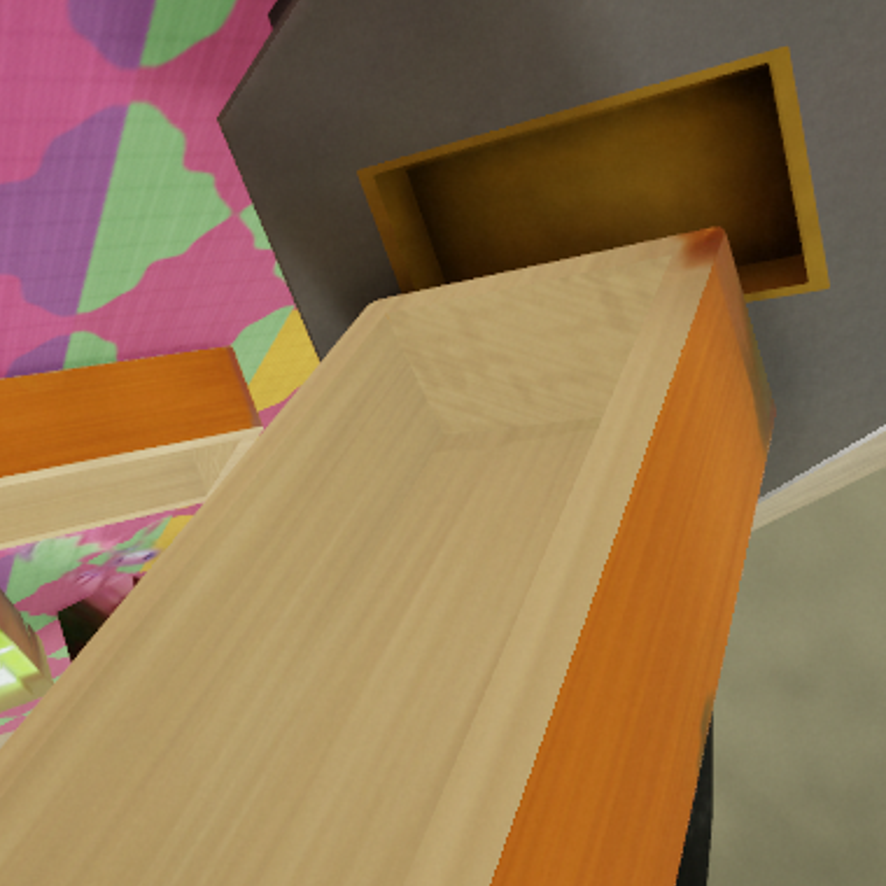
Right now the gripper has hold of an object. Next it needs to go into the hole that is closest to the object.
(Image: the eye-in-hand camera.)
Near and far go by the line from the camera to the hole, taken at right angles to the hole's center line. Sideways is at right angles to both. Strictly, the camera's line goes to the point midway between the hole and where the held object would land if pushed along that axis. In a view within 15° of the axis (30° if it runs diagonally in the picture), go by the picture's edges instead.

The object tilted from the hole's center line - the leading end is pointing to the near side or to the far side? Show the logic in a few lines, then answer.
If it were straight, the object would be seen about 30° from end-on
It's seen about 37° from end-on
Its tail end leans 37 - 30 = 7° to the far side, so its leading end points to the near side
Final answer: Near side
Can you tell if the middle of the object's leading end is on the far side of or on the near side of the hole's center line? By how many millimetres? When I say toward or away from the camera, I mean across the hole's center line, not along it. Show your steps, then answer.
Leading end at [561, 349], hole at [578, 225]
Gap along the axis ≈ 7.5 mm
Pushed straight in, it lands at [570, 333]
Its miss has a component of 98.1 px to the far side
Scale that way ≈ 4.51 px/mm
Offset = 98.1 / 4.51 = 21.8 mm
Final answer: 21.8 mm to the far side
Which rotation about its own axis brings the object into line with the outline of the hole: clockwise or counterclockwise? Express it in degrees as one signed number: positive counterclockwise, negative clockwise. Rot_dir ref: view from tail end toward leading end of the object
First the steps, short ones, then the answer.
Across its leading end, its midline runs from [408, 373] to [752, 319]
Matched to the hole, that would run from [406, 368] to [753, 326]
So it's rolled about 2° counterclockwise
Final answer: -2
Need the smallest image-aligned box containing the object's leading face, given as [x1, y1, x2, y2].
[372, 223, 776, 441]
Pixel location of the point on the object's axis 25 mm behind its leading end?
[523, 423]
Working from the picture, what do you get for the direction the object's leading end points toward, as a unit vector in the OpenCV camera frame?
[0.40, -0.60, 0.69]
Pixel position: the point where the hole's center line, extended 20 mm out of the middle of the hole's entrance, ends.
[553, 264]
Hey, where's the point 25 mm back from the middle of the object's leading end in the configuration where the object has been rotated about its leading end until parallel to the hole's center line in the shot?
[529, 410]
